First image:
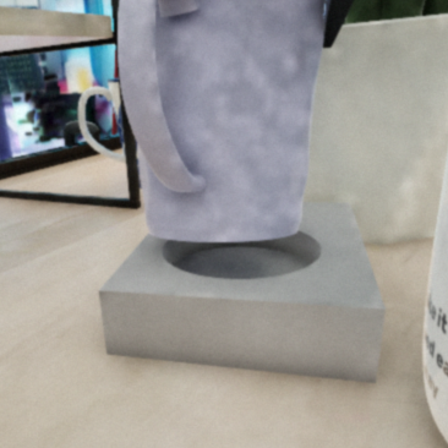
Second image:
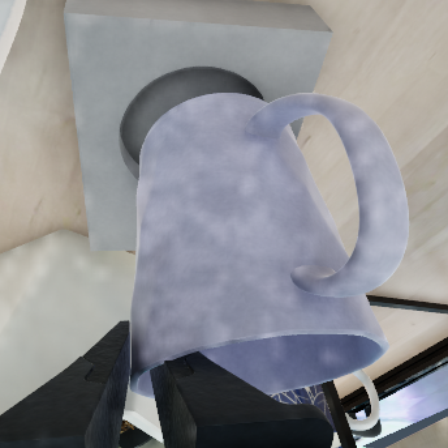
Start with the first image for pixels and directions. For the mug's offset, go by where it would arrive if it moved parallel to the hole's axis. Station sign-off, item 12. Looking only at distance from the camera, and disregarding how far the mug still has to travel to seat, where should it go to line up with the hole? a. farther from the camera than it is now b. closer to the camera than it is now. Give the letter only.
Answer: b

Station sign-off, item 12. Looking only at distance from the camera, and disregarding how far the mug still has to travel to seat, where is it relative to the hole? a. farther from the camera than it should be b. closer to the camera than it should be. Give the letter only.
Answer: a

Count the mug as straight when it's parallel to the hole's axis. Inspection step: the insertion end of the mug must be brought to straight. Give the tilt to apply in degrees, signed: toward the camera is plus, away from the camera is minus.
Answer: -11°

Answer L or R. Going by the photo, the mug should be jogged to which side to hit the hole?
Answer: R
